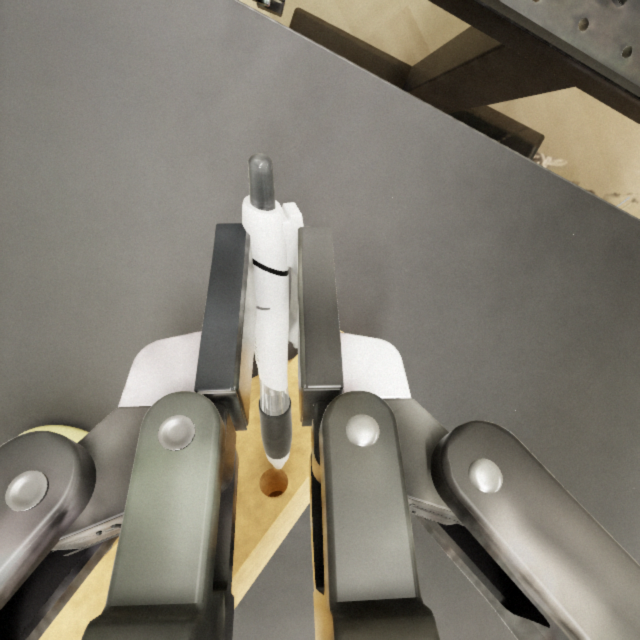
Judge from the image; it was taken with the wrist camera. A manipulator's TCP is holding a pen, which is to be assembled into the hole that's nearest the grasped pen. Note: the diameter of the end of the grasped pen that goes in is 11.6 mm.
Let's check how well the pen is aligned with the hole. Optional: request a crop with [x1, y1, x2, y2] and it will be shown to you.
[230, 410, 350, 530]
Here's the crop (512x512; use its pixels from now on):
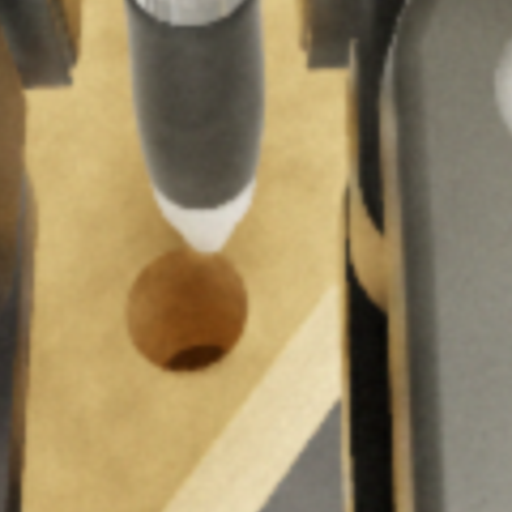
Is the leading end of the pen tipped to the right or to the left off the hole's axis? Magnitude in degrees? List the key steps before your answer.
Leading end at [207, 235]
30 mm back along its center line: [199, 101]
If it were straight, that would be at [190, 97]
The difference has a component of 8.7 px to the right
At about 11.32 px/mm, that's 8.7 / 11.32 = 0.8 mm
Its tail end leans asin(0.8 / 30) = 2° that way, so its leading end points to the left
Answer: 2 degrees left
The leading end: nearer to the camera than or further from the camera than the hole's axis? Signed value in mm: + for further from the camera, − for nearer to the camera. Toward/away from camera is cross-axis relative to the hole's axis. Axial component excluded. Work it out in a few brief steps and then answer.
Leading end at [207, 235], hole at [187, 308]
Gap along the axis ≈ 0.8 mm
Pushed straight in, it lands at [208, 238]
Its miss has a component of 64.8 px further from the camera
Scale that way ≈ 9.73 px/mm
Offset = 64.8 / 9.73 = 6.7 mm
Answer: 6.7
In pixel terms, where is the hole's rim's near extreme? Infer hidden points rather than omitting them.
[195, 371]
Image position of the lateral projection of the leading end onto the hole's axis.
[186, 305]
